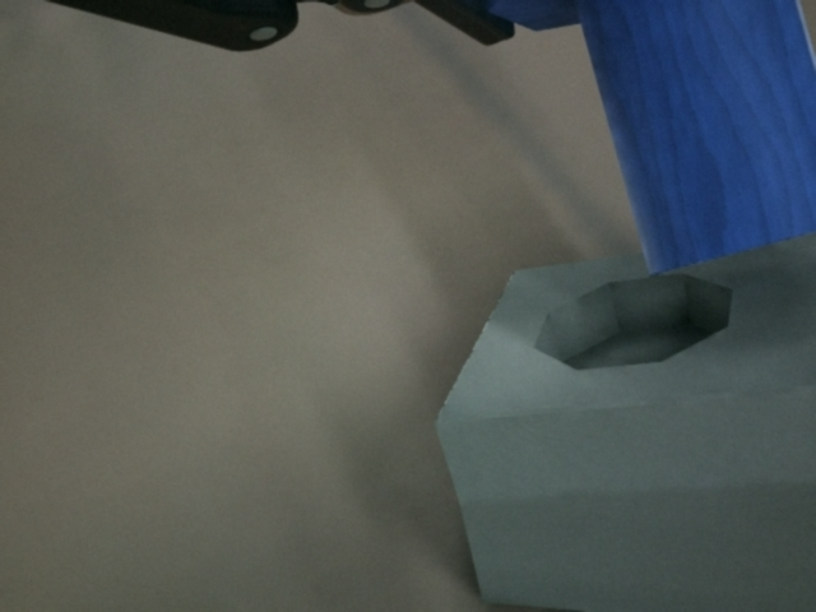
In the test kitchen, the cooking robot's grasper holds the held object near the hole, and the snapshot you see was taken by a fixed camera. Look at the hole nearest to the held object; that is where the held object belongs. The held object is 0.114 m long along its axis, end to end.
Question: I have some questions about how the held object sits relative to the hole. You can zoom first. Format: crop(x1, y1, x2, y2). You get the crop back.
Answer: crop(316, 0, 816, 500)
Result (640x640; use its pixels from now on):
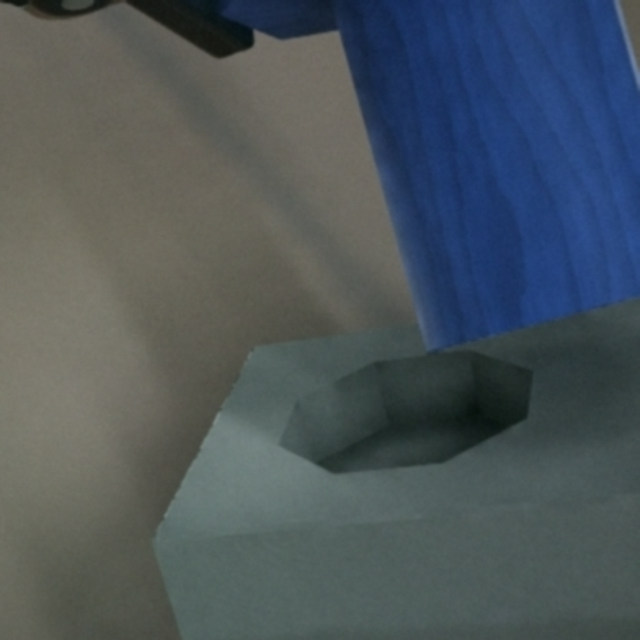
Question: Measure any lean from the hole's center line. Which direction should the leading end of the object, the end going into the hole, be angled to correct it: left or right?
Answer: left
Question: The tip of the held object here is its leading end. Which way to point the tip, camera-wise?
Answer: Away from the camera.
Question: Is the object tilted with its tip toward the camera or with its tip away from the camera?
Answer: It's tilted 23° with its tip toward the camera.
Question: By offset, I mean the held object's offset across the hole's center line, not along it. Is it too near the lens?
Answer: Yes
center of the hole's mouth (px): [405, 408]
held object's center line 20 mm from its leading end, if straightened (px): [536, 177]
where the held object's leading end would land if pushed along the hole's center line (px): [573, 383]
